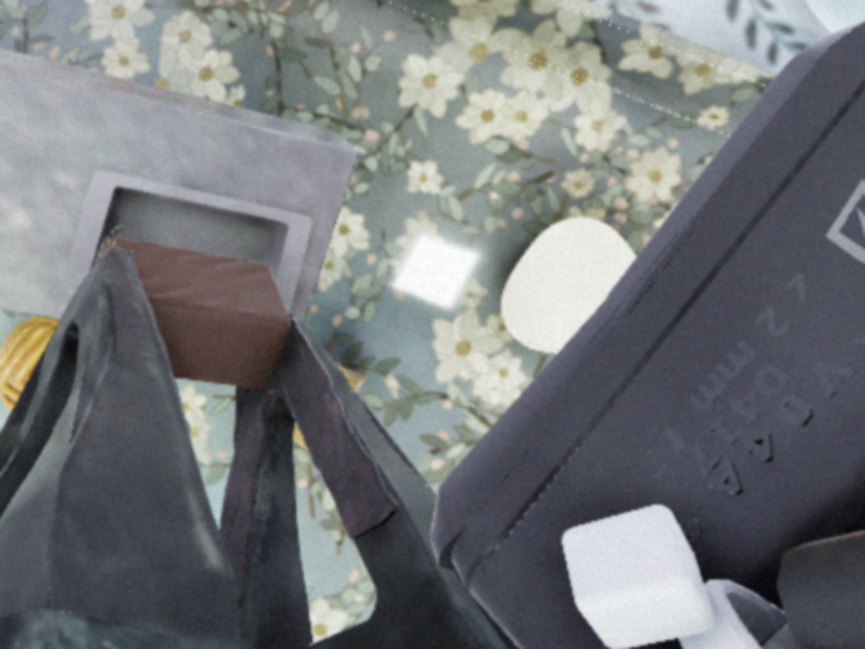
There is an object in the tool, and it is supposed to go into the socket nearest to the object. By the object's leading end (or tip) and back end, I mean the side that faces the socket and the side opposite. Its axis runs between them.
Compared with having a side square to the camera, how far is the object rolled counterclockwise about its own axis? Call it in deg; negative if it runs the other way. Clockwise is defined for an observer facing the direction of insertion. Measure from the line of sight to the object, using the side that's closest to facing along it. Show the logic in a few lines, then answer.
Across its leading end, its midline runs from (90, 263) to (258, 291)
Square to the camera, that would run from (91, 300) to (262, 255)
So it's rolled about 29° clockwise
So: -29

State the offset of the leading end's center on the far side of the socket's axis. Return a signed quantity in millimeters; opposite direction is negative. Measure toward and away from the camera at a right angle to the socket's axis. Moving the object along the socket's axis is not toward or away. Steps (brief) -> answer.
Leading end at (176, 278), socket at (192, 250)
Gap along the axis ≈ 10.9 mm
Pushed straight in, it lands at (170, 259)
Its miss has a component of 0.6 px farther from the camera
Scale that way ≈ 4.66 px/mm
Offset = 0.6 / 4.66 = 0.1 mm
So: +0.1

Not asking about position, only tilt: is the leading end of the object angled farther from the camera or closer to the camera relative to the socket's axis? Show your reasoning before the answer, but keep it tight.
Leading end at (176, 278)
20 mm back along its center line: (193, 341)
If it were straight, that would be at (190, 319)
The difference has a component of 22.4 px farther from the camera
At about 5.28 px/mm, that's 22.4 / 5.28 = 4.2 mm
Its back end leans asin(4.2 / 20) = 12° that way, so its leading end points closer to the camera
So: closer

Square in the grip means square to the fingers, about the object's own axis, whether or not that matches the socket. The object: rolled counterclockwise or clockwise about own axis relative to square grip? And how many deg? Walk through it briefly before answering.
Across its leading end, its midline runs from (90, 263) to (258, 291)
Square in the fingers, that would run from (98, 245) to (249, 308)
So it's rolled about 14° counterclockwise
So: counterclockwise, 14°
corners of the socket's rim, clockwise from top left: (110, 184), (295, 224), (268, 310), (89, 276)
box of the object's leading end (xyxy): [83, 234, 261, 321]
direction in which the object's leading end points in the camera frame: [-0.17, -0.57, 0.80]
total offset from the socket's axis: 4.8 mm
